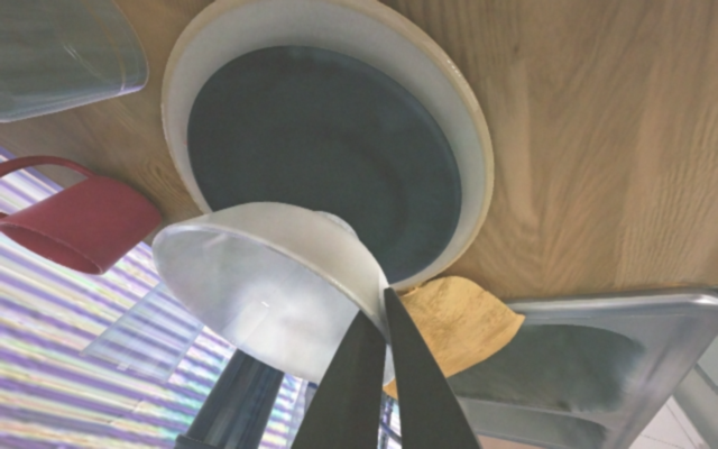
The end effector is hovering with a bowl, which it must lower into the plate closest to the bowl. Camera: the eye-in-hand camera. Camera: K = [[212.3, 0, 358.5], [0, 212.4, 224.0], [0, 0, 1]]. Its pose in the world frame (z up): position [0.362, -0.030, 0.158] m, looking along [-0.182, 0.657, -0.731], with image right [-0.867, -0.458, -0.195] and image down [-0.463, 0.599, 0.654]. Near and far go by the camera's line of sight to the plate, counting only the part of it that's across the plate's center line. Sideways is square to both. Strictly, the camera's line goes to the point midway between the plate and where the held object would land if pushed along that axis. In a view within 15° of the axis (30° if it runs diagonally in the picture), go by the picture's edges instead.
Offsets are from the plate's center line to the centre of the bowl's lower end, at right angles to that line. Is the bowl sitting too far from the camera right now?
Yes
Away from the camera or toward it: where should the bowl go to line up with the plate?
Toward it
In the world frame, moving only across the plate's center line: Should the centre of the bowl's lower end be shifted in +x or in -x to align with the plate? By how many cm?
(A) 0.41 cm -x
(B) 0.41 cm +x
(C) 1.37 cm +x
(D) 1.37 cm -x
C
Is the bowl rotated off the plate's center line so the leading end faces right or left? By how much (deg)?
right, 7°
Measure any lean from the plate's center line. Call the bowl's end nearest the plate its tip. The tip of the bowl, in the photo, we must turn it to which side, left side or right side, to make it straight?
left
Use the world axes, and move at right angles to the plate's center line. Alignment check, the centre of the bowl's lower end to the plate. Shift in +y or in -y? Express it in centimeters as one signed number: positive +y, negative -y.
-1.68
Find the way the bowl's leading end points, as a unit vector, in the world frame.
[-0.13, 0.02, -0.99]
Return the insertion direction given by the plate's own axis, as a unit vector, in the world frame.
[0.00, 0.00, -1.00]
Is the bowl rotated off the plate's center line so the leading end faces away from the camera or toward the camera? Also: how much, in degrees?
away, 2°
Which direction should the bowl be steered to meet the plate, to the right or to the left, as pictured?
It should be steered to the left.
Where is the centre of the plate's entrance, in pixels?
[321, 217]
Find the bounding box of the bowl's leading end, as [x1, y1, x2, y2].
[294, 210, 360, 265]
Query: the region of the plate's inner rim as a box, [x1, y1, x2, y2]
[203, 73, 449, 285]
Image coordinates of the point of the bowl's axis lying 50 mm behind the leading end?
[298, 284]
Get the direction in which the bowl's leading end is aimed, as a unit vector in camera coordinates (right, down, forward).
[0.29, -0.58, 0.76]
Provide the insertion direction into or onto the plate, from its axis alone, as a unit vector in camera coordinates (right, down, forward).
[0.20, -0.65, 0.73]
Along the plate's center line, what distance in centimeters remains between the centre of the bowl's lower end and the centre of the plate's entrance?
0.60 cm
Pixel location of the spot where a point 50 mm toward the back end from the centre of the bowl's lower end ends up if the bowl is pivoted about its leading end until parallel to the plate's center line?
[305, 289]
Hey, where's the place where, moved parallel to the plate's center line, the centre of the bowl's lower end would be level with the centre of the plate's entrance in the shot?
[328, 235]
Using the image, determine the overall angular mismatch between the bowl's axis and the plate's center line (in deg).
7°
